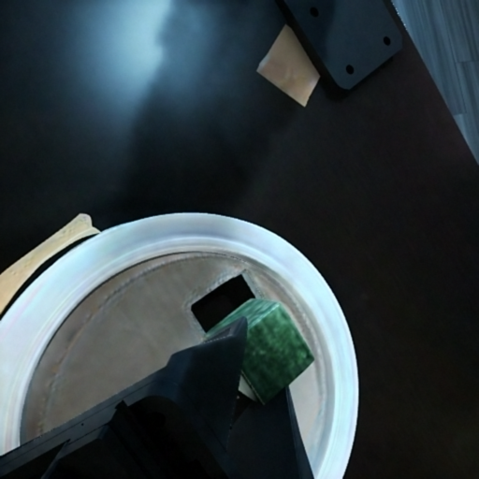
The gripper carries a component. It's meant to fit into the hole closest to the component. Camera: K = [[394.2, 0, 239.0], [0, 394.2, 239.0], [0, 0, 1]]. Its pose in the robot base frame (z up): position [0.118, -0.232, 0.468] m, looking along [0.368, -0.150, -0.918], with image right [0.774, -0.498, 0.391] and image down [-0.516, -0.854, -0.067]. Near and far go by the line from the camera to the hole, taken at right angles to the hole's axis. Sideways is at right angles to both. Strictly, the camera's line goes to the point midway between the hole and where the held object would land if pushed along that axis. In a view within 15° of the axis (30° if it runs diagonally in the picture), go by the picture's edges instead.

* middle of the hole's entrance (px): [236, 317]
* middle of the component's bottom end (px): [243, 342]
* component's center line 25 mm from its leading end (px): [268, 351]
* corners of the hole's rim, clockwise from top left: [188, 306], [245, 267], [280, 326], [227, 369]
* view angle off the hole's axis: 24 deg
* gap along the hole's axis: 13 mm
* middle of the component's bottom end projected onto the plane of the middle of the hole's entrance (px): [233, 337]
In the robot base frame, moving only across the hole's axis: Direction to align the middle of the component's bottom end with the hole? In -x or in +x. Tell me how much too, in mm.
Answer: +x, 7 mm
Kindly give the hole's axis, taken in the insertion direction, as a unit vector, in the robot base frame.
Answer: [0.00, 0.00, -1.00]
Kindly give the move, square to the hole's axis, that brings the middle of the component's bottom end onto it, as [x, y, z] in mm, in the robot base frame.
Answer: [6.9, 7.2, 0.0]
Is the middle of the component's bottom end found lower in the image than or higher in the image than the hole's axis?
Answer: lower
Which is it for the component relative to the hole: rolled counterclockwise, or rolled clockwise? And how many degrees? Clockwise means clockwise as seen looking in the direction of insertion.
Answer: counterclockwise, 1 deg
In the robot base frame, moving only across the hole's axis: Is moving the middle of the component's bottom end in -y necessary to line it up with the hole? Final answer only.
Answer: no
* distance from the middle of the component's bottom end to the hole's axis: 10 mm
